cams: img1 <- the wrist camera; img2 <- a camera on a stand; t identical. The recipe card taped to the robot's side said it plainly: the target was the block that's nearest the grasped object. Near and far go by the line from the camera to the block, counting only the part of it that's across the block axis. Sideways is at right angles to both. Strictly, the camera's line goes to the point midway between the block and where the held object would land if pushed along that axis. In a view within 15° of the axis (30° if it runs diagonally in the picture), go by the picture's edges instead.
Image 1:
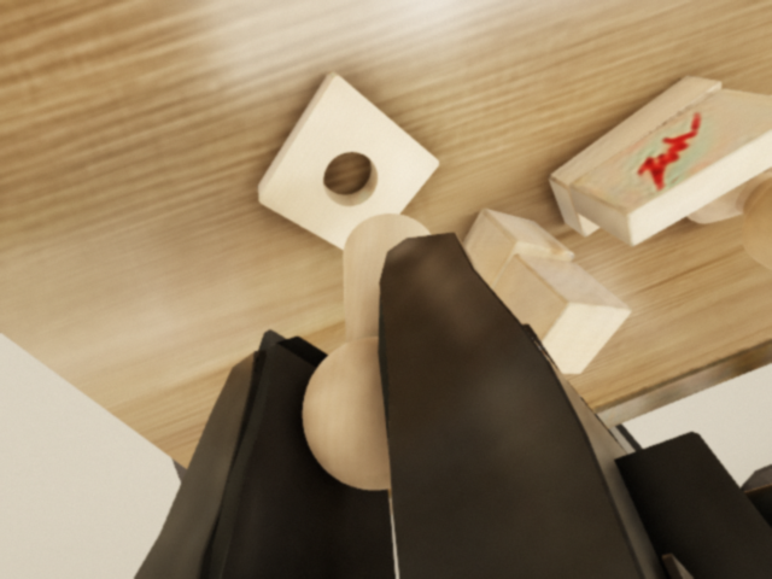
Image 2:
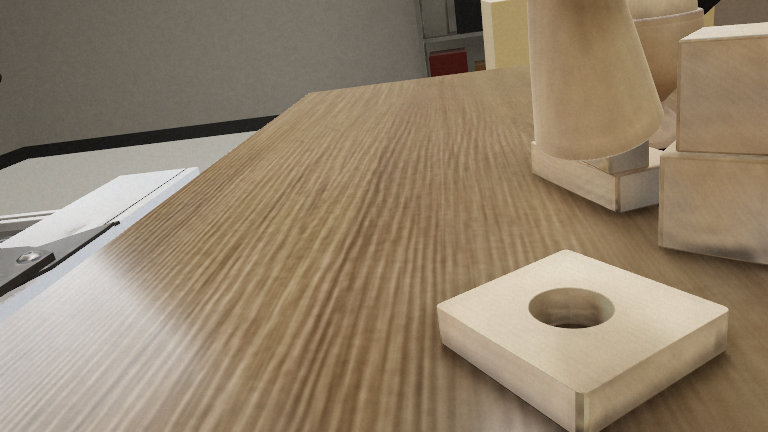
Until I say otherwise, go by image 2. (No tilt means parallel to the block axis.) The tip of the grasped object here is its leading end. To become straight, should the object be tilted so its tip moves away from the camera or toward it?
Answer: It should be tilted so its tip moves toward the camera.
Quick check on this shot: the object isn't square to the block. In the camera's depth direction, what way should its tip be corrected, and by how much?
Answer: Toward the camera, 17°
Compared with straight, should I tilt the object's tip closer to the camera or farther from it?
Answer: Closer to the camera.
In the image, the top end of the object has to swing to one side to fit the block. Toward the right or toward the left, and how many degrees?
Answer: Toward the right, 8°
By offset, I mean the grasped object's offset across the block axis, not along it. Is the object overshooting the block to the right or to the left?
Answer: right
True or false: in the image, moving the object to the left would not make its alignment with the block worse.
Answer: True
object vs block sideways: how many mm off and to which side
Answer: 5.8 mm, right
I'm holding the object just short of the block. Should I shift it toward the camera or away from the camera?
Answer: I should shift it toward the camera.
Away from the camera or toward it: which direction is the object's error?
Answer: Away from the camera.
